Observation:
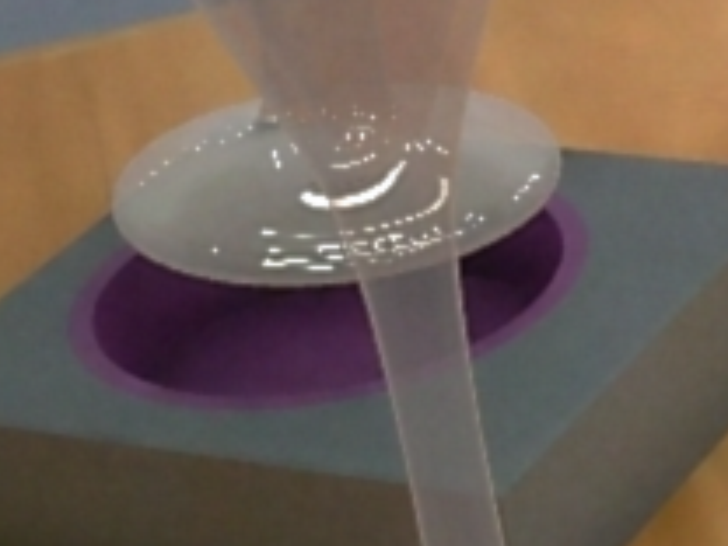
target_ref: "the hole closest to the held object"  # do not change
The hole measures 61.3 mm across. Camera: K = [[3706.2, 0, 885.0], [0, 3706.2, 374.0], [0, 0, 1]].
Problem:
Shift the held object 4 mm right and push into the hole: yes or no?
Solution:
No. That move goes the wrong way. Tilt the held object's upper end 4° left, pivoting on its bottom. Shift the held object 4 mm left. Then push it straight in.
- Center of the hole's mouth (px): (328, 278)
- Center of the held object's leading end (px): (340, 196)
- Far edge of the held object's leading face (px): (322, 115)
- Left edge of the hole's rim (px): (92, 326)
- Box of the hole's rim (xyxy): [93, 171, 563, 397]
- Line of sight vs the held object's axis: 67°
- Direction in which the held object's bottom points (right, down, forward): [0.05, 0.89, 0.45]
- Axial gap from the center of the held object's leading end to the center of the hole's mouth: 12 mm
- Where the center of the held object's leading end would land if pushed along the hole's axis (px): (356, 276)
